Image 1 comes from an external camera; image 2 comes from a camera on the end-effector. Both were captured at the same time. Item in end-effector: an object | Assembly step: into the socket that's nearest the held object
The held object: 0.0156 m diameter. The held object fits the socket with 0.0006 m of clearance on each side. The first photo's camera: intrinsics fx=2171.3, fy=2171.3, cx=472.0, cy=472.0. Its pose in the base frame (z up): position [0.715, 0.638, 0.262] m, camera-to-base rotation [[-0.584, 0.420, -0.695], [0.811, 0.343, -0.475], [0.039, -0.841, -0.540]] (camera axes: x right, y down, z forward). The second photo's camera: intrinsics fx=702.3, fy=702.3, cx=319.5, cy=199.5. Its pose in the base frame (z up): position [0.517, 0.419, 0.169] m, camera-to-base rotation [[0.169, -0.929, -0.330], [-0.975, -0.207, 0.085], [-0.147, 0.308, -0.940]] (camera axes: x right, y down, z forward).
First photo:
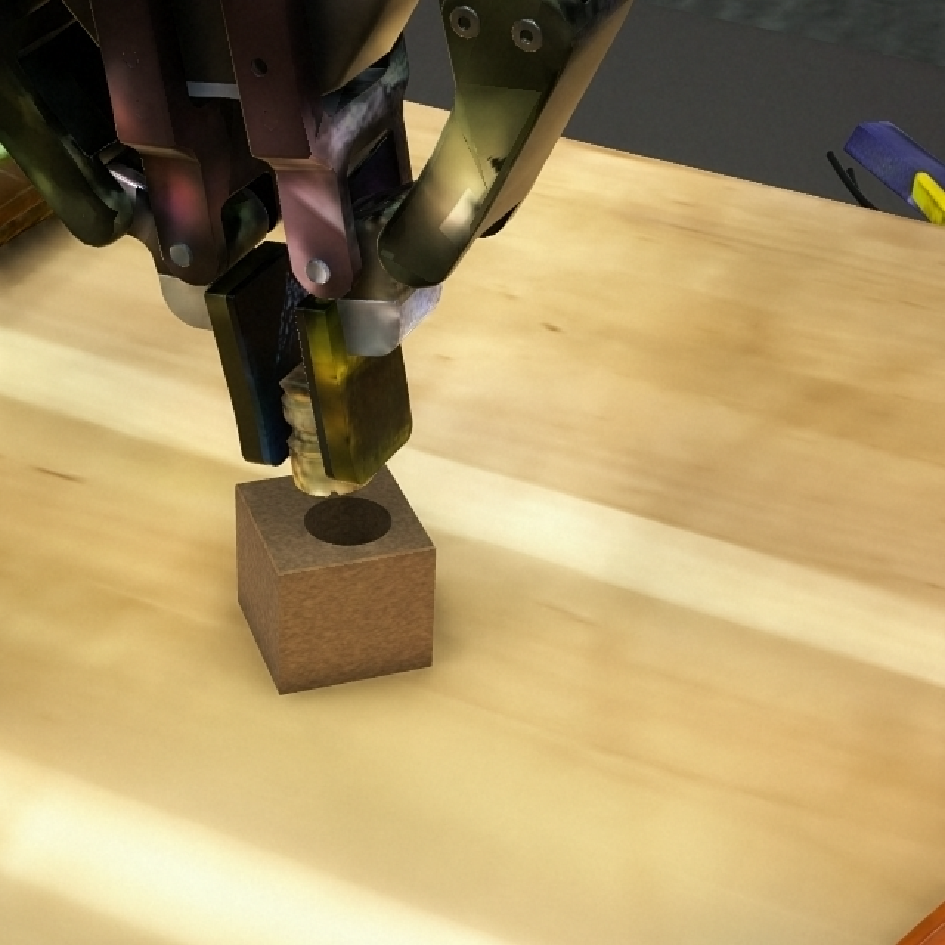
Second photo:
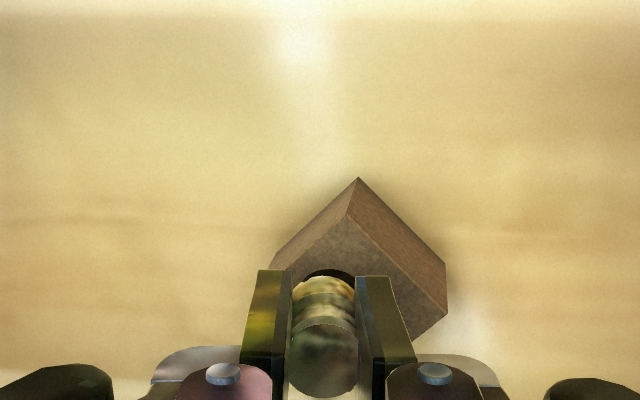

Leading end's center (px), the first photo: [336, 479]
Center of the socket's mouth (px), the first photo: [347, 520]
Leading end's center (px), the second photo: [322, 308]
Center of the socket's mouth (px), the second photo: [331, 303]
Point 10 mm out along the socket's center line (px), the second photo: [325, 325]
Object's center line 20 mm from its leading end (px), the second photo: [324, 357]
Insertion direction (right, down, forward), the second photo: [0.15, -0.31, 0.94]
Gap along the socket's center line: 12.4 mm
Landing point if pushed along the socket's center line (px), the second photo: [331, 282]
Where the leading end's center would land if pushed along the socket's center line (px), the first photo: [335, 534]
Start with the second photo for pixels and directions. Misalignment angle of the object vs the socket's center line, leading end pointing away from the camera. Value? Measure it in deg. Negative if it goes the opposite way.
4
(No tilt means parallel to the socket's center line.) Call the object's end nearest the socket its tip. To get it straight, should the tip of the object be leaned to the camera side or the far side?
Lean it 4° to the camera side.
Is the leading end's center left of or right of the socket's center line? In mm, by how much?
Left, 1.5 mm
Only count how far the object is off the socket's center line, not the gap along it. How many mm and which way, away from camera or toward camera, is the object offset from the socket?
4.9 mm toward the camera.
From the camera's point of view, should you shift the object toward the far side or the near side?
The far side
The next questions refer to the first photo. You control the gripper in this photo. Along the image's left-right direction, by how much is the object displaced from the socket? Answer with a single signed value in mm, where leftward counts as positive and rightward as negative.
+2.3 mm
